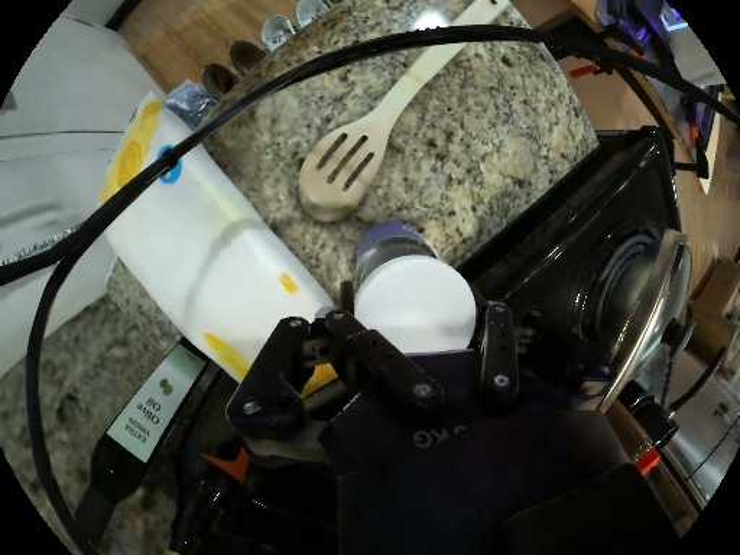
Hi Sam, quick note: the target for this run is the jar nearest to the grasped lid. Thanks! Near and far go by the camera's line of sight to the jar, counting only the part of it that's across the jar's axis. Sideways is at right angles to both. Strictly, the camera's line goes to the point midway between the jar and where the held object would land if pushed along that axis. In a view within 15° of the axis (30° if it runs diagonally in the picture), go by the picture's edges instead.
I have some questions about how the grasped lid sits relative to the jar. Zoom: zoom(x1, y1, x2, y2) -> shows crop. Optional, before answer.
zoom(310, 180, 520, 390)
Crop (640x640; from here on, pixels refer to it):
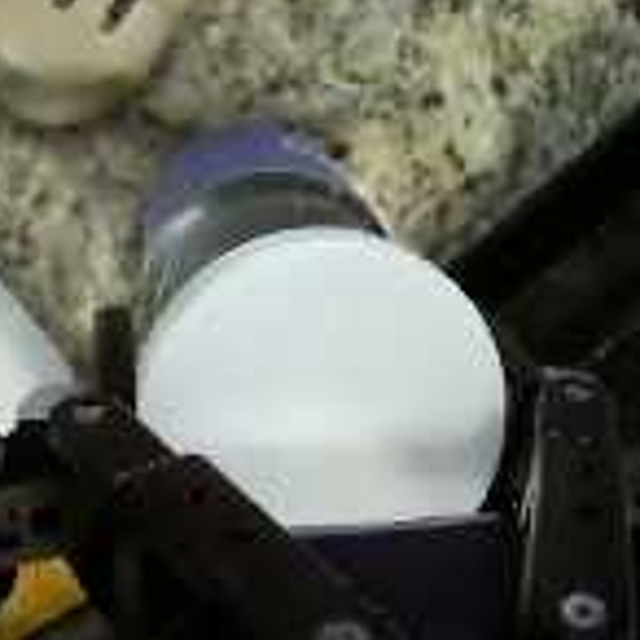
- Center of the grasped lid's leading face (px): (315, 416)
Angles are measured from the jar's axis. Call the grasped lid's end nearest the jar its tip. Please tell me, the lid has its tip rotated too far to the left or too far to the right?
Too far to the left.
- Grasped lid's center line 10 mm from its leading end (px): (328, 435)
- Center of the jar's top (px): (283, 330)
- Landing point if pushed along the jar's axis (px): (277, 315)
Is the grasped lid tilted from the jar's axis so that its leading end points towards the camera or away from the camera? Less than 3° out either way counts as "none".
Away
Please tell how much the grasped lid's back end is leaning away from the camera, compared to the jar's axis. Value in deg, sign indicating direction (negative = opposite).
-10
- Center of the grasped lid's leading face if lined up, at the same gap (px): (322, 434)
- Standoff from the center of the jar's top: 45 mm
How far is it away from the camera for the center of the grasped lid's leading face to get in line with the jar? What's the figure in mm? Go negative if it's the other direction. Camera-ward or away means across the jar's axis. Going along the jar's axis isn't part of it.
+4
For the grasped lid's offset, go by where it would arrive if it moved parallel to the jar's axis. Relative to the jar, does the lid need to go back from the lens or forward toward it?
Back from the lens, 4 mm.
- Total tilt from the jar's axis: 11°
